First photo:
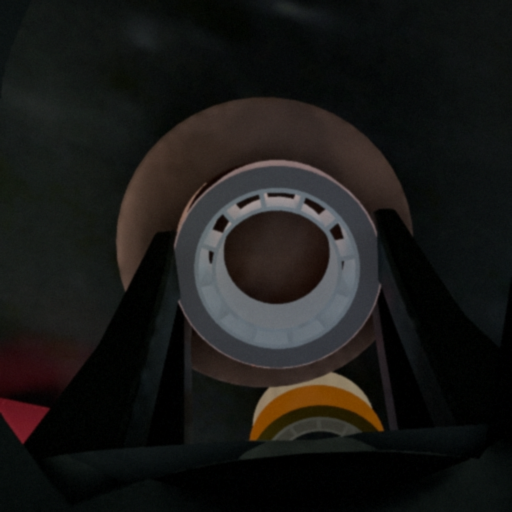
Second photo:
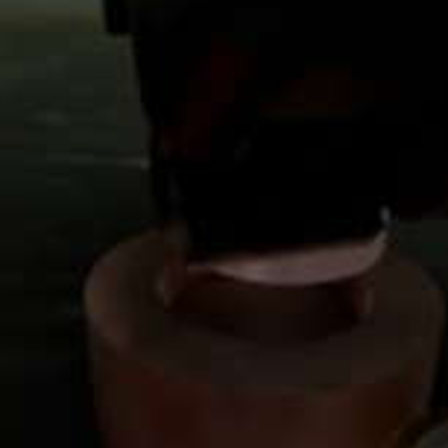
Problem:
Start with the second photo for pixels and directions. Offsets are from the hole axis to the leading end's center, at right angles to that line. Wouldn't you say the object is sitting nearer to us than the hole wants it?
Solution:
No
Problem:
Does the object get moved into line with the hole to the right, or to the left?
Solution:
left
